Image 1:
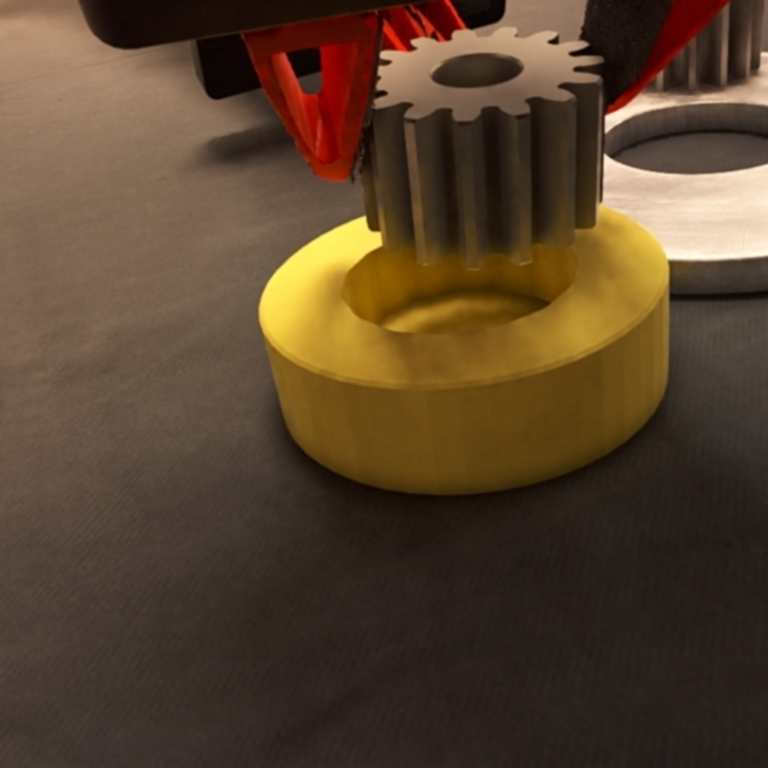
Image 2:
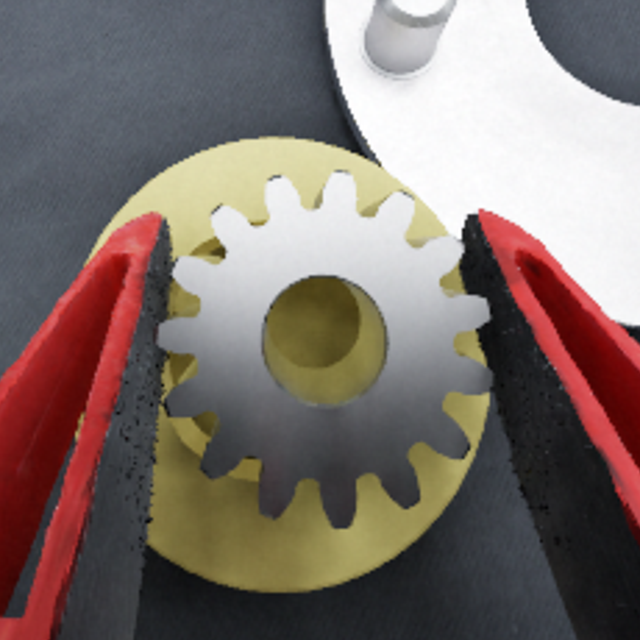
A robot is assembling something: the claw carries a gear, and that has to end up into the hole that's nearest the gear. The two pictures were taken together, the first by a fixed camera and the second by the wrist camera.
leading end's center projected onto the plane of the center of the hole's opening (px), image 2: [312, 318]
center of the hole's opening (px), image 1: [457, 272]
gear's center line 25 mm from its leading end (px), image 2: [324, 339]

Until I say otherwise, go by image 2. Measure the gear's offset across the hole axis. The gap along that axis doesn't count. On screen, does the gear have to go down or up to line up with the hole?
Down
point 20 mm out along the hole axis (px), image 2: [268, 351]
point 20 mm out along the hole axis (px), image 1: [445, 168]
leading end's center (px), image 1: [482, 209]
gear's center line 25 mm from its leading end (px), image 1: [476, 74]

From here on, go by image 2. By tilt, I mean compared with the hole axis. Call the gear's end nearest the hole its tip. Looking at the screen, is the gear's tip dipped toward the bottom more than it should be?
No

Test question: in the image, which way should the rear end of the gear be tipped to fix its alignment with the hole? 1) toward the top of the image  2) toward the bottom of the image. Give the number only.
1

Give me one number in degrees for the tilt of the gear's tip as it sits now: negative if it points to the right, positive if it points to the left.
+2°

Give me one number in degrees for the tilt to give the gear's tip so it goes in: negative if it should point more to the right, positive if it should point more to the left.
-2°

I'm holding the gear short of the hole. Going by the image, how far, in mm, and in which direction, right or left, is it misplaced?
6.7 mm, right

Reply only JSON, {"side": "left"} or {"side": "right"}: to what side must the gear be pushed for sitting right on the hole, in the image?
{"side": "left"}
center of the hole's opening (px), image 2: [273, 344]
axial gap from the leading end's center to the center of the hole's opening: 9.2 mm
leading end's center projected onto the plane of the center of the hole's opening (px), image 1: [487, 255]
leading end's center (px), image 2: [313, 319]

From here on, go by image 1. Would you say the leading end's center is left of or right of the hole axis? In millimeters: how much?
right, 5.7 mm

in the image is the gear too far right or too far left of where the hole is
too far right

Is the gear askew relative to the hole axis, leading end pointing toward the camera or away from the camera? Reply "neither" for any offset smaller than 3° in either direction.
away
